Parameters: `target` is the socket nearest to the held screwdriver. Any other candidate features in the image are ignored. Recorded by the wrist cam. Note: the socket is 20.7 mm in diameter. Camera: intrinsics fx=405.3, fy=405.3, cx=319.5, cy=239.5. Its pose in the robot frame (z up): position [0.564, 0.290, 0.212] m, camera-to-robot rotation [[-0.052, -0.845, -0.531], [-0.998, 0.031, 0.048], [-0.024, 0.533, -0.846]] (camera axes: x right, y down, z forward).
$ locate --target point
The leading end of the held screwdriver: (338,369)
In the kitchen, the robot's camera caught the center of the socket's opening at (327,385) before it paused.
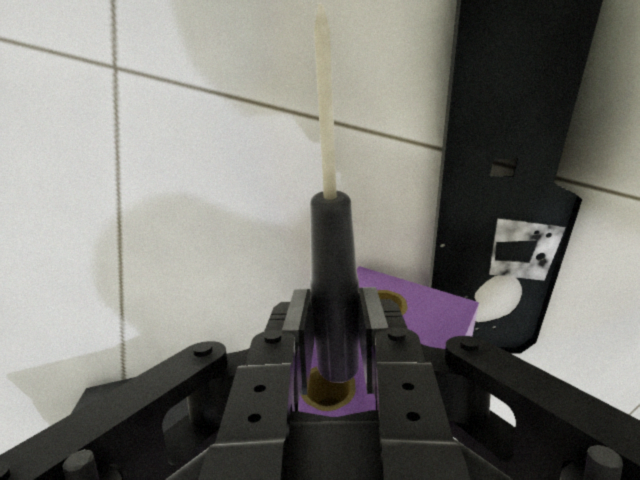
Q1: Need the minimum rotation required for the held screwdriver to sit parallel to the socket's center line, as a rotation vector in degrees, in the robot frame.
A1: [0, 0, 0]
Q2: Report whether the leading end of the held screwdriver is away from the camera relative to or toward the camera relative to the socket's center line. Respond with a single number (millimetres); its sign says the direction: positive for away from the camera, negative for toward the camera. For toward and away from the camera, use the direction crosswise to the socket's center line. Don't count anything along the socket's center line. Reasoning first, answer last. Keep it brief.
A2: Leading end at (338,369), socket at (327,385)
Gap along the axis ≈ 13.8 mm
Pushed straight in, it lands at (339,390)
Its miss has a component of 5.1 px toward the camera
Scale that way ≈ 1.87 px/mm
Offset = 5.1 / 1.87 = 2.7 mm
Answer: -2.7
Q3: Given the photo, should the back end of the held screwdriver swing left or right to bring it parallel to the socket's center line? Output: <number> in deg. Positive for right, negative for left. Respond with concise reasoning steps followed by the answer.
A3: Leading end at (338,369)
50 mm back along its center line: (333,276)
If it were straight, that would be at (334,276)
The difference has a component of 0.7 px left
At about 2.75 px/mm, that's 0.7 / 2.75 = 0.3 mm
Its back end leans asin(0.3 / 50) = 0° that way
Answer: 0
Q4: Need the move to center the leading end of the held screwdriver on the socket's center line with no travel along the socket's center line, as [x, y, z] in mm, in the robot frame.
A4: [0.0, 5.2, -2.5]
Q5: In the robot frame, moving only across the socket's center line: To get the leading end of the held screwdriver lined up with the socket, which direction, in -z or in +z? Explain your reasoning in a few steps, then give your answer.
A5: Move right ≈ -5.1 mm, along [0.00, -1.00, -0.04]
Move away from the camera ≈ 2.7 mm, along [0.00, 0.04, -1.00]
z: -5.1 × -0.04 + 2.7 × -1.0 = -2.5 mm
Answer: -z
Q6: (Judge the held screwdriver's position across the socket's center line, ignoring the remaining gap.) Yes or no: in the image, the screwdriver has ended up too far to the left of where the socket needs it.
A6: No
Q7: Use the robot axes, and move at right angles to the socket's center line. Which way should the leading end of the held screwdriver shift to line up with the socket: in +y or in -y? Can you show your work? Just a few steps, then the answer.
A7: Move right ≈ -5.1 mm, along [0.00, -1.00, -0.04]
Move away from the camera ≈ 2.7 mm, along [0.00, 0.04, -1.00]
y: -5.1 × -1.0 + 2.7 × 0.04 = 5.2 mm
Answer: +y
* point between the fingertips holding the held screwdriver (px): (335,319)
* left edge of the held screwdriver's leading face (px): (319,370)
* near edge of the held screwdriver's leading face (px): (339,385)
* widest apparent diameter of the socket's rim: 45 px
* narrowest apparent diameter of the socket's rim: 38 px
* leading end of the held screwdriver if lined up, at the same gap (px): (326,365)
